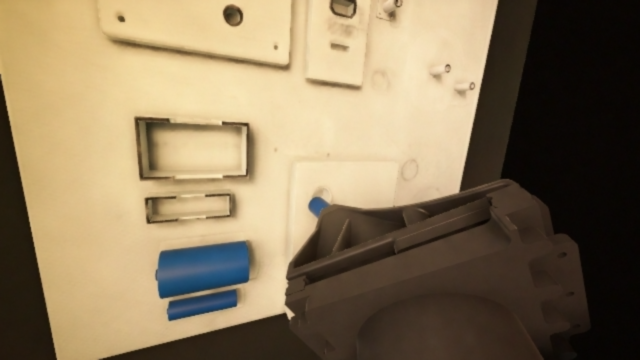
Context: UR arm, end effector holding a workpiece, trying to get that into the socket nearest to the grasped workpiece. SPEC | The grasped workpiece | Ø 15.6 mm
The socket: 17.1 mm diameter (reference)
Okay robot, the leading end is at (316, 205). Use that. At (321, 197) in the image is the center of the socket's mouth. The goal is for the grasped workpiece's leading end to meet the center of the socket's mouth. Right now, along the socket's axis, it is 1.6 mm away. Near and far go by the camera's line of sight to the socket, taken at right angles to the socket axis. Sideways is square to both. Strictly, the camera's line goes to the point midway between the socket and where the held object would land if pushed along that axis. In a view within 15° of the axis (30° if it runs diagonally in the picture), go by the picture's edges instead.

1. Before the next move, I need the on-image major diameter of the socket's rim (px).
20 px
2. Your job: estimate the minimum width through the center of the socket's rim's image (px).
17 px
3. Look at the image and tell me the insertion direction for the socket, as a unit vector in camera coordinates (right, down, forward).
[-0.41, -0.24, 0.88]
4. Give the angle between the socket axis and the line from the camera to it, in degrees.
31°
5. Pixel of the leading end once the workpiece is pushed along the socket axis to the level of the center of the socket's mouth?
(315, 204)
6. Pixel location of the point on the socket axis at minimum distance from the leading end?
(321, 198)
